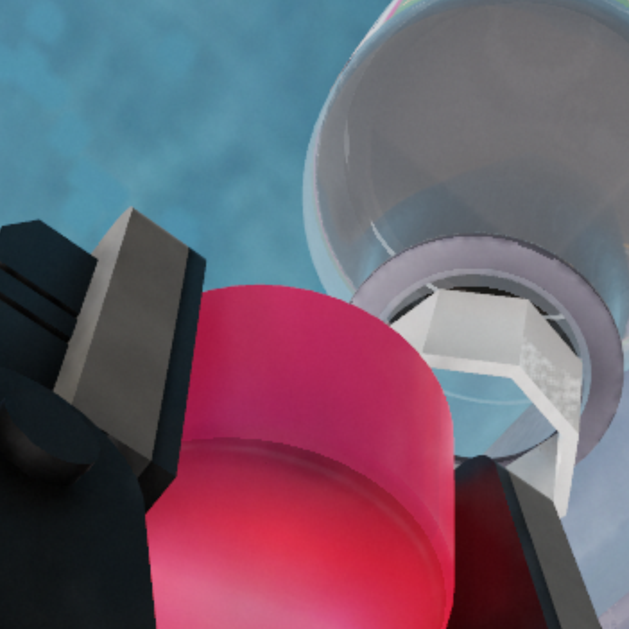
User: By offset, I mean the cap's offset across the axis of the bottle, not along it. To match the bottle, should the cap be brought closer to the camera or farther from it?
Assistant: Farther

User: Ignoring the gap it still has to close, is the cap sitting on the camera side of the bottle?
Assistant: Yes

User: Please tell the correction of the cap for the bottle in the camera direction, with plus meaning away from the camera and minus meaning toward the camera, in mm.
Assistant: +10.4 mm

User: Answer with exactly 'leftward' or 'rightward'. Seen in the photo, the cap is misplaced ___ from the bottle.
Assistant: leftward

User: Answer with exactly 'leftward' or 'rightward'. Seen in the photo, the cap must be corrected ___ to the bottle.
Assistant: rightward

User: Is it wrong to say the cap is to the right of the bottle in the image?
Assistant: Yes

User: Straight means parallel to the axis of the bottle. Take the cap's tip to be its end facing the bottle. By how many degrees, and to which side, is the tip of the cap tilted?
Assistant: 8° to the left

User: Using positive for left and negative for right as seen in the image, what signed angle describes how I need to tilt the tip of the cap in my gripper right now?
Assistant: -8°

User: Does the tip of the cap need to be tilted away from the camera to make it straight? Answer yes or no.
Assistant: yes

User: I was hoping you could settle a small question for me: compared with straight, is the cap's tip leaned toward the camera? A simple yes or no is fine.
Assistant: Yes

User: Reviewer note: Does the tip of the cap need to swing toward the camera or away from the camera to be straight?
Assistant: The tip needs to swing 6° away from the camera.
